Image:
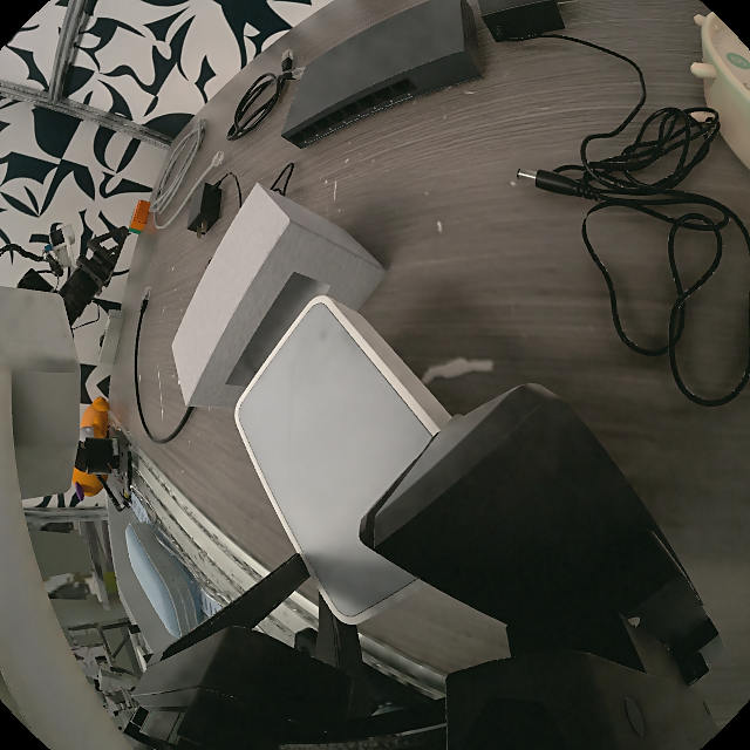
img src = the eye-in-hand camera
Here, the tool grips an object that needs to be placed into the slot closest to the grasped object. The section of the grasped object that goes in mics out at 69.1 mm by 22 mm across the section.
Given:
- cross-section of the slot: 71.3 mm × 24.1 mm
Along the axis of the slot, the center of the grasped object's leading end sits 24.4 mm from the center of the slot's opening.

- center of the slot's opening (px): [274, 337]
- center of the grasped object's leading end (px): [288, 359]
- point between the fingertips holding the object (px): [390, 501]
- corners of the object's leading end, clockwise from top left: [314, 294], [348, 312], [270, 411], [234, 405]
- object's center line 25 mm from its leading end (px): [313, 401]
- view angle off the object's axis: 48°
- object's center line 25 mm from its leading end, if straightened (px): [313, 403]
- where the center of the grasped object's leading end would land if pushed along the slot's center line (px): [269, 324]

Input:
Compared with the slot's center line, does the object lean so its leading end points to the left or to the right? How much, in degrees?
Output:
1° left

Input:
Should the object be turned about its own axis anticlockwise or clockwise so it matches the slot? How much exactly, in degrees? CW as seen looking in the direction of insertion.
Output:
6° anticlockwise

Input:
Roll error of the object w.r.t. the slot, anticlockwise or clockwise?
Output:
clockwise

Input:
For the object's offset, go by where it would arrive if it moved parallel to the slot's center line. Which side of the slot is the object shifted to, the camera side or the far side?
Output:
The camera side, 9.3 mm.

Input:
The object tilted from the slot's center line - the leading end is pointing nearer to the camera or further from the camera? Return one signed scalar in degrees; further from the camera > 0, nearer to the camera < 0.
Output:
3
